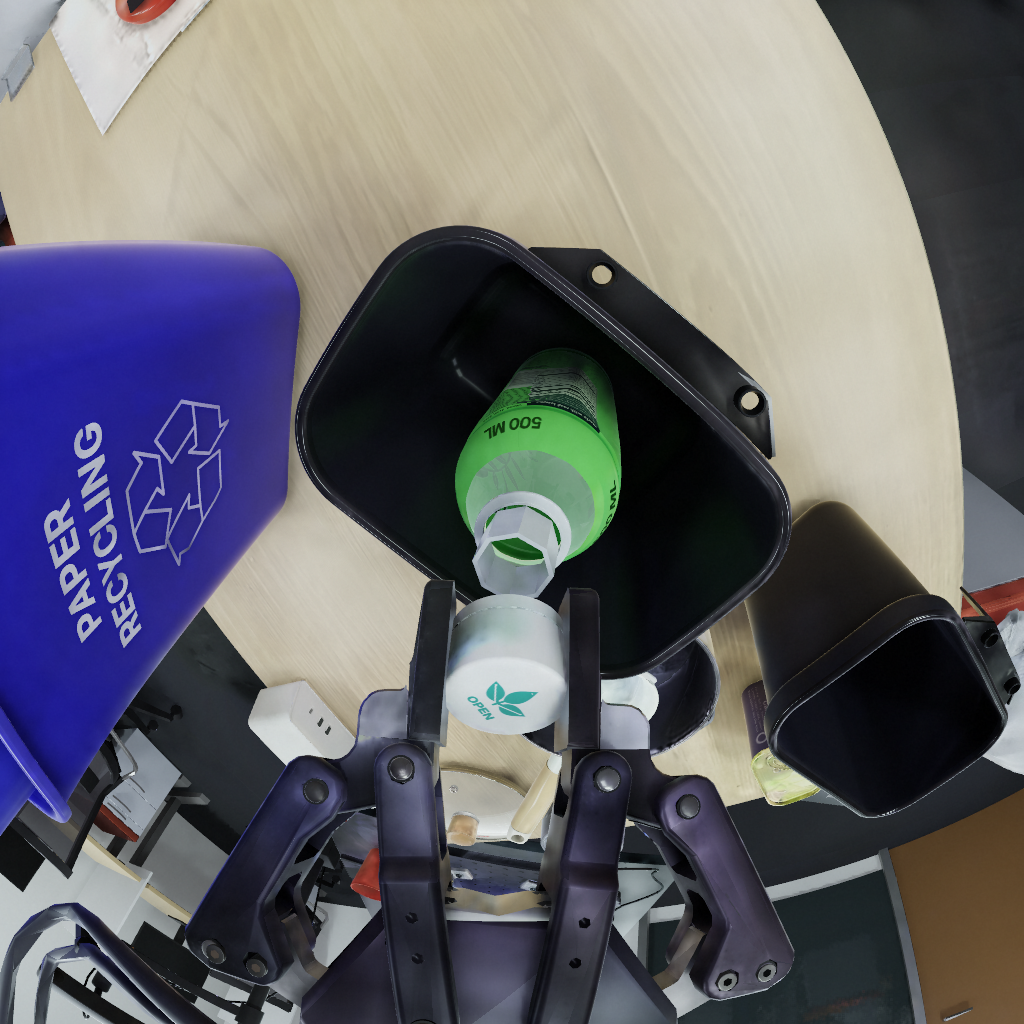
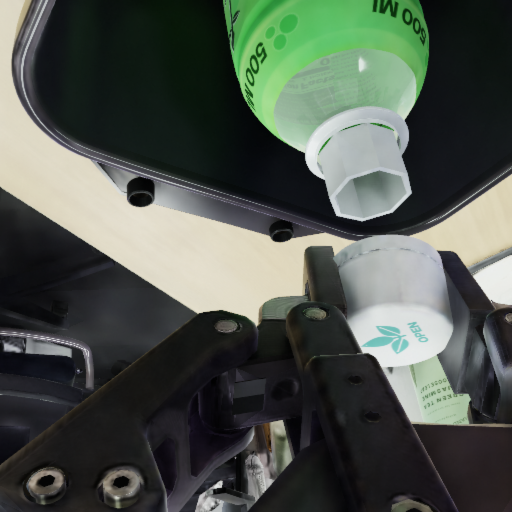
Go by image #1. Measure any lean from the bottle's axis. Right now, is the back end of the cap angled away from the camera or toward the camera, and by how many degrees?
Away from the camera, 3.6 degrees

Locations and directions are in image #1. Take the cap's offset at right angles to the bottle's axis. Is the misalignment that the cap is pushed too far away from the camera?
Yes

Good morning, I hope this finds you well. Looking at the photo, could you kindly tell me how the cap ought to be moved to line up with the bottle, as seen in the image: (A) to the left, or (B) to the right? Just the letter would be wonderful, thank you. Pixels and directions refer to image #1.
A

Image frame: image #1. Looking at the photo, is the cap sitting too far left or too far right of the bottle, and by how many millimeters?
Too far right, 4 mm

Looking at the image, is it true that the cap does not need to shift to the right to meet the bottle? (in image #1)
Yes

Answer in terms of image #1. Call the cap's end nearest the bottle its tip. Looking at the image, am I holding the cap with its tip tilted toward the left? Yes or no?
Yes

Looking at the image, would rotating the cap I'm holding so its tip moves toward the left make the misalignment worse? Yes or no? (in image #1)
Yes

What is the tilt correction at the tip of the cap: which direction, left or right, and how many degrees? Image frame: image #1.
Right, 9.3°
